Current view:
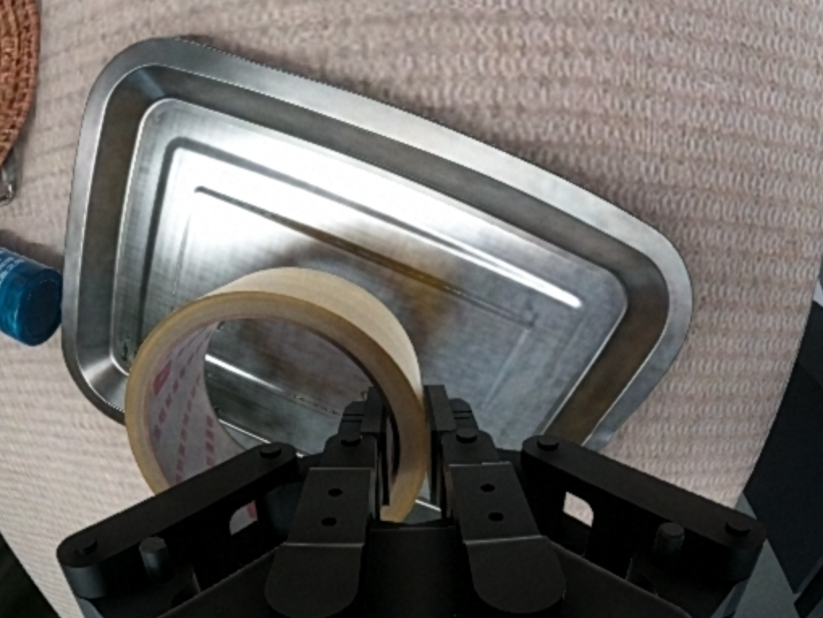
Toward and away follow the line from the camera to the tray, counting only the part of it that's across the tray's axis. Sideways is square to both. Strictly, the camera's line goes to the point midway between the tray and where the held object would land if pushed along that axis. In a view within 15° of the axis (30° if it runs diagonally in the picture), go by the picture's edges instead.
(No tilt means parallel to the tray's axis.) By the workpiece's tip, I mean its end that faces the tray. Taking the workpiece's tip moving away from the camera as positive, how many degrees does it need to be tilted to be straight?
-14°
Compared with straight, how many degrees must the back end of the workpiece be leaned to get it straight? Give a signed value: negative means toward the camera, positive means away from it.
+14°
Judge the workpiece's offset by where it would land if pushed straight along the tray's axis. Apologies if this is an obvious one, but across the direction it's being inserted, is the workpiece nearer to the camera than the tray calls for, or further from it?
further
